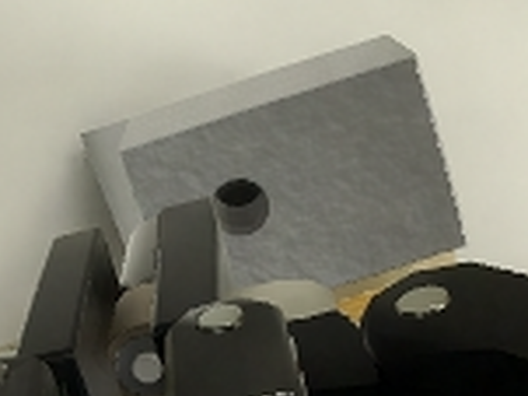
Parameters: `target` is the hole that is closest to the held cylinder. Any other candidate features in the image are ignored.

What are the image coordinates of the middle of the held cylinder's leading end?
(162, 249)
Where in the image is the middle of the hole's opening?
(240, 207)
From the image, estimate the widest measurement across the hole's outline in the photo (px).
59 px
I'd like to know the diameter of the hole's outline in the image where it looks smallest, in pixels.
57 px
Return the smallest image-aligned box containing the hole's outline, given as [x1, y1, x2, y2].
[210, 179, 269, 235]
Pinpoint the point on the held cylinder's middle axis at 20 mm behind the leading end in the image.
(157, 295)
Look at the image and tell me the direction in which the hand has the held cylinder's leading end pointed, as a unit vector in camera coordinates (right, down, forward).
[0.02, -0.36, 0.93]
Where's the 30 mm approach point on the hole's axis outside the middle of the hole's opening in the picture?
(244, 252)
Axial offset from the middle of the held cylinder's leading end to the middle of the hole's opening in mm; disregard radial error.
Can't tell exactly from nearly end-on: probably 34 to 57 mm. A side view would settle it.
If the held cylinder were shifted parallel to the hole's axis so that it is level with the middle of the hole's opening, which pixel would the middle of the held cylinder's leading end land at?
(172, 180)
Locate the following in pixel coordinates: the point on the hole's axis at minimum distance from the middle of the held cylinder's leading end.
(248, 282)
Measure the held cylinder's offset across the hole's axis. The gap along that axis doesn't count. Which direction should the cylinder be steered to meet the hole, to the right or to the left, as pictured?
It should be steered to the right.
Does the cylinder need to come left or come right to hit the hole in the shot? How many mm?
Right, 13.0 mm
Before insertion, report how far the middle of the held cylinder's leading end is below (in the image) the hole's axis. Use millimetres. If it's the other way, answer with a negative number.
-5.2
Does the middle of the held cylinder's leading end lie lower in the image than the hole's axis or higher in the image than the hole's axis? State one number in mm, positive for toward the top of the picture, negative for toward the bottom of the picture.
5.2
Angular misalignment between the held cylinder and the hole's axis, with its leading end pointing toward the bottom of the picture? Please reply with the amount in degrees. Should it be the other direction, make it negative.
-2
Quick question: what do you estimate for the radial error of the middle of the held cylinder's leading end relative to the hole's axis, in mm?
14.0 mm
